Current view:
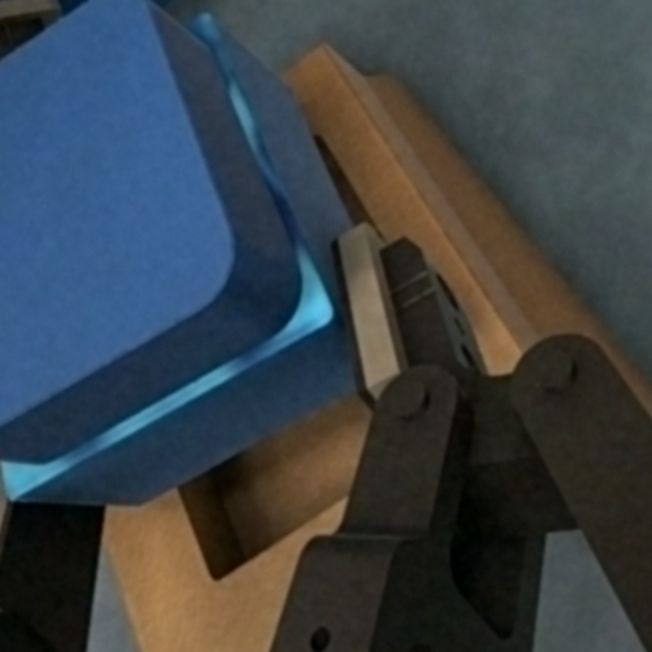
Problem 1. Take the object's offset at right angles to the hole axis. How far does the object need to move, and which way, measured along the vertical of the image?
9.0 mm toward the bottom
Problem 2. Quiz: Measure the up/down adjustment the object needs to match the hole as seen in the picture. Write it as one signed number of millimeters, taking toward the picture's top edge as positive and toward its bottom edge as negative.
-9.0 mm
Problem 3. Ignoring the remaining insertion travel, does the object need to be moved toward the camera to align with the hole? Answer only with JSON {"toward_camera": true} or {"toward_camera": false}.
{"toward_camera": true}
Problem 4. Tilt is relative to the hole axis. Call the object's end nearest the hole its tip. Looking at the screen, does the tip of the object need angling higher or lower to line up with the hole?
Higher
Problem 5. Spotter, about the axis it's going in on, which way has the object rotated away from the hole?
Clockwise
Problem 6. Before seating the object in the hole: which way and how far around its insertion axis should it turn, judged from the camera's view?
counterclockwise 5°
